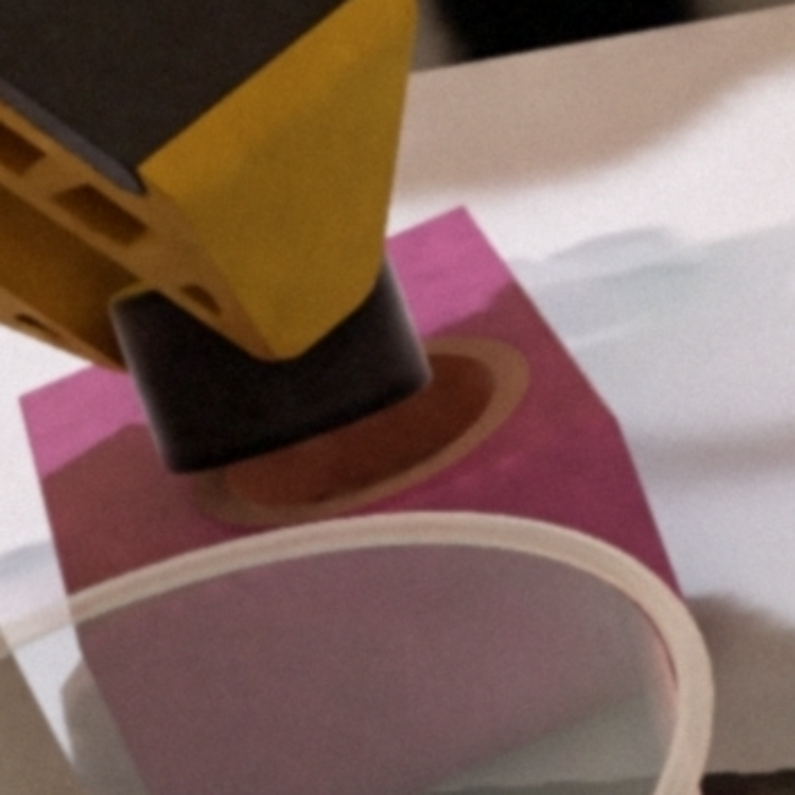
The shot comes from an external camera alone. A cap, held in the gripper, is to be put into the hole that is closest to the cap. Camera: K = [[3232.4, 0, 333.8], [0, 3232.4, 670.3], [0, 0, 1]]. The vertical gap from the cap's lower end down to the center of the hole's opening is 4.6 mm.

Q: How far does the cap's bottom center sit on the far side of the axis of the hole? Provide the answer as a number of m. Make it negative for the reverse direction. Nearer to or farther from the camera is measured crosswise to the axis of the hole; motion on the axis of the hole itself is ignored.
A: -0.0034
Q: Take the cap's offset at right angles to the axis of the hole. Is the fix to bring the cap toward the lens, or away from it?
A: Away from the lens, 3.4 mm.
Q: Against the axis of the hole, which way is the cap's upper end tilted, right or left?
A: Right
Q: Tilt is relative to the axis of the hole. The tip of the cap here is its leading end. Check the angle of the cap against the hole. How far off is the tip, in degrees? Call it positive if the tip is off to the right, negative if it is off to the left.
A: -3°
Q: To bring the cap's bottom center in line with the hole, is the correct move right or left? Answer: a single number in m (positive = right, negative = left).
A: 0.0060
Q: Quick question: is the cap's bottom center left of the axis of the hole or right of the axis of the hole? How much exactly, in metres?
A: 0.0060 m left
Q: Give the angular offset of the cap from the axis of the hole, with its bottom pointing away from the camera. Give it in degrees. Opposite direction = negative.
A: -16
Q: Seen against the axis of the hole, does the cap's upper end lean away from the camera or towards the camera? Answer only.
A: Away
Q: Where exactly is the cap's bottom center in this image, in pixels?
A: (298, 425)
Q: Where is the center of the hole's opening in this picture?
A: (359, 428)
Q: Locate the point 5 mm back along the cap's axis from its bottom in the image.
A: (283, 381)
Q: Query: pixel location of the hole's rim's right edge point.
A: (493, 372)
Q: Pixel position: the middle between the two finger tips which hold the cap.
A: (264, 330)
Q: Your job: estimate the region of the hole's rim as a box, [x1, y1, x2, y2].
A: [225, 354, 495, 506]
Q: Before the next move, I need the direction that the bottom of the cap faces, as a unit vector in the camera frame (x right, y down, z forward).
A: [0.33, 0.92, 0.19]
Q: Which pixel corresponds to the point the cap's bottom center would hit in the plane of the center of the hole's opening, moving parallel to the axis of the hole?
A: (313, 460)
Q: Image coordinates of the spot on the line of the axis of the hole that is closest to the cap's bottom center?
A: (344, 392)
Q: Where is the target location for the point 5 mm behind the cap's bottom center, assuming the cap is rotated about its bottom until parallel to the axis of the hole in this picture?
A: (281, 385)
